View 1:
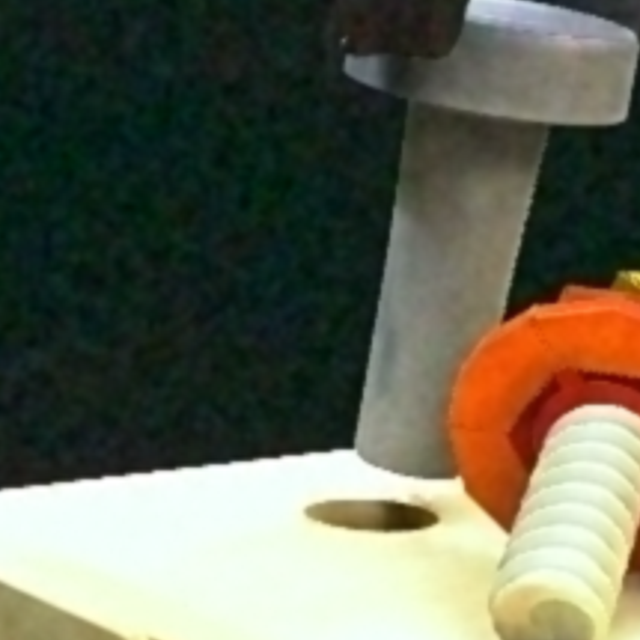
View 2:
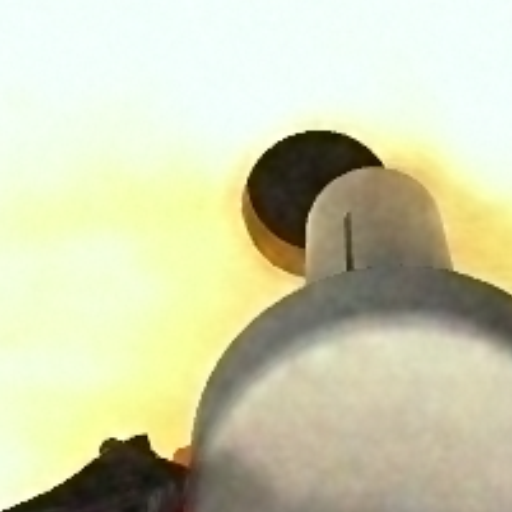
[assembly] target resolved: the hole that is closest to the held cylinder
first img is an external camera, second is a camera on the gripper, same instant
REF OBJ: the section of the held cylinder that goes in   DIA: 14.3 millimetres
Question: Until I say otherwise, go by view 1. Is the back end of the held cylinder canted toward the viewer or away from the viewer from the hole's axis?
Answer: toward
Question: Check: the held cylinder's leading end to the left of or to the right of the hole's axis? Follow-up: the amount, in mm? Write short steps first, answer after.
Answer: Leading end at (411, 461), hole at (371, 514)
Gap along the axis ≈ 6.1 mm
Pushed straight in, it lands at (407, 509)
Its miss has a component of 36.3 px to the right
Scale that way ≈ 8.36 px/mm
Offset = 36.3 / 8.36 = 4.3 mm
Answer: 4.3 mm right
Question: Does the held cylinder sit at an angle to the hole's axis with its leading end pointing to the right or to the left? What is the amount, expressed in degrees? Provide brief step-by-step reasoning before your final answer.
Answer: Leading end at (411, 461)
50 mm back along its center line: (491, 52)
If it were straight, that would be at (439, 44)
The difference has a component of 52.3 px to the right
At about 8.73 px/mm, that's 52.3 / 8.73 = 6.0 mm
Its back end leans asin(6.0 / 50) = 7° that way, so its leading end points to the left
Answer: 7° left
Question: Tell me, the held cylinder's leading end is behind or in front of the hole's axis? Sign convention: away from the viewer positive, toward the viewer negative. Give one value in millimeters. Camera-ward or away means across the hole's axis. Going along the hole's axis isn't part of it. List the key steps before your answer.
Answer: View 1: leading end at (411, 461), hole at (371, 514)
View 2: leading end at (374, 229), hole at (319, 205)
Let g be the gap along the axis, d the offset away from view 1's camera, and s the offset to the right in view 1
s ≈ 4.3 mm
In view 1 it looks 6.8 mm out along the axis: 0.97 g + 0.23 d = 6.8
In view 2 it looks 5.7 mm across the axis (right is positive): 0.79 d + 0.61 s = 5.7
Solving: g = 6.1 mm, d = 3.9 mm
Answer: 3.9
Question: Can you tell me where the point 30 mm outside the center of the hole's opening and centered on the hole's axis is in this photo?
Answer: (387, 267)
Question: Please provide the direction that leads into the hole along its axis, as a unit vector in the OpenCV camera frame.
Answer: [-0.04, 0.98, 0.20]
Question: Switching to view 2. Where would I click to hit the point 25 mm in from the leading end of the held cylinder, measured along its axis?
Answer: (384, 338)
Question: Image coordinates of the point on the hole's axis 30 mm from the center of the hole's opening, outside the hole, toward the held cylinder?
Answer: (319, 285)
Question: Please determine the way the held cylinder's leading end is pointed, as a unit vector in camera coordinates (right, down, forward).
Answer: [-0.03, -0.30, 0.95]
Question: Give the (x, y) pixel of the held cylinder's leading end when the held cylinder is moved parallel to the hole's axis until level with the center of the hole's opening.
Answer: (372, 214)
